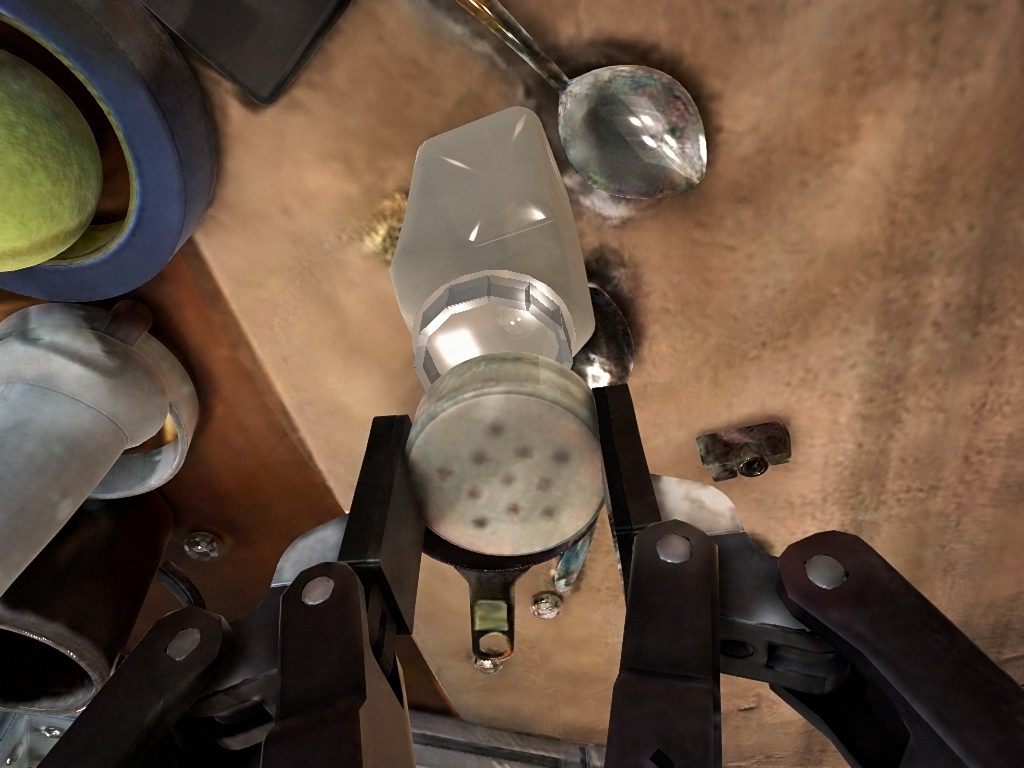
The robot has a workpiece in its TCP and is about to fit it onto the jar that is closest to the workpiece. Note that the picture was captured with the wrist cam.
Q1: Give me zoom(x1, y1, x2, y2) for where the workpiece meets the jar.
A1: zoom(350, 270, 650, 570)
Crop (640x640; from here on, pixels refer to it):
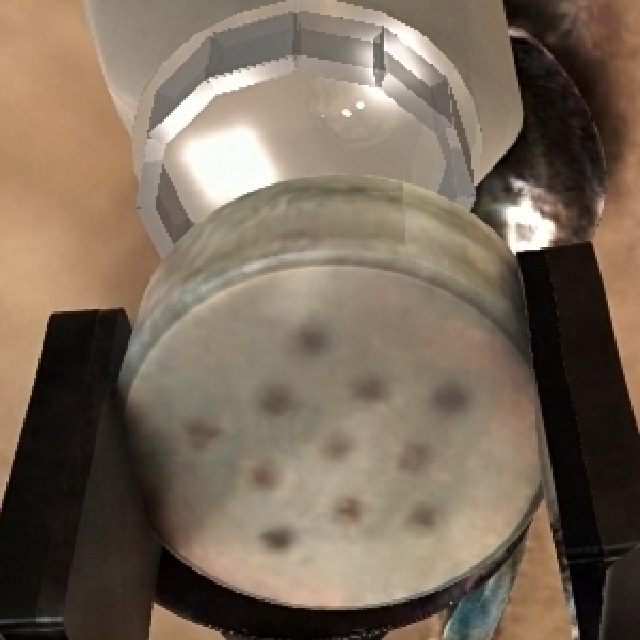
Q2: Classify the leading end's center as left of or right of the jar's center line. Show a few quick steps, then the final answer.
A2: Leading end at [340, 350], jar at [305, 201]
Gap along the axis ≈ 14.8 mm
Pushed straight on, it lands at [340, 256]
Its miss has a component of 35.4 px right
Scale that way ≈ 9.43 px/mm
Offset = 35.4 / 9.43 = 3.8 mm
Final answer: Right
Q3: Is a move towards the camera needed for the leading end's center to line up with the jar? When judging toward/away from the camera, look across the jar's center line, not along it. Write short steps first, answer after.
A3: Leading end at [340, 350], jar at [305, 201]
Gap along the axis ≈ 14.8 mm
Pushed straight on, it lands at [340, 256]
Its miss has a component of 55.0 px away from the camera
Scale that way ≈ 7.42 px/mm
Offset = 55.0 / 7.42 = 7.4 mm
Final answer: Yes
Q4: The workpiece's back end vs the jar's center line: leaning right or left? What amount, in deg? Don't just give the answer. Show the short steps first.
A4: Leading end at [340, 350]
10 mm back along its center line: [337, 410]
If it were straight, that would be at [341, 423]
The difference has a component of 4.0 px left
At about 10.65 px/mm, that's 4.0 / 10.65 = 0.4 mm
Its back end leans asin(0.4 / 10) = 2° that way, so its leading end points right
Final answer: 2° left
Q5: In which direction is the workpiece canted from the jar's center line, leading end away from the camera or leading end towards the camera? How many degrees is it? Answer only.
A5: 9° away
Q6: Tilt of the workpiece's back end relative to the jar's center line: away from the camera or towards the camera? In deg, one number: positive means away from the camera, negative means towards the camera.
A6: -9
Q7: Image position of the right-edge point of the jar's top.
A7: [474, 203]
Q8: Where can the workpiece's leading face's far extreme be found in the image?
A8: [337, 510]
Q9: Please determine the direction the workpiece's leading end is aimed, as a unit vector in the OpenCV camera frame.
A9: [0.03, -0.50, 0.87]
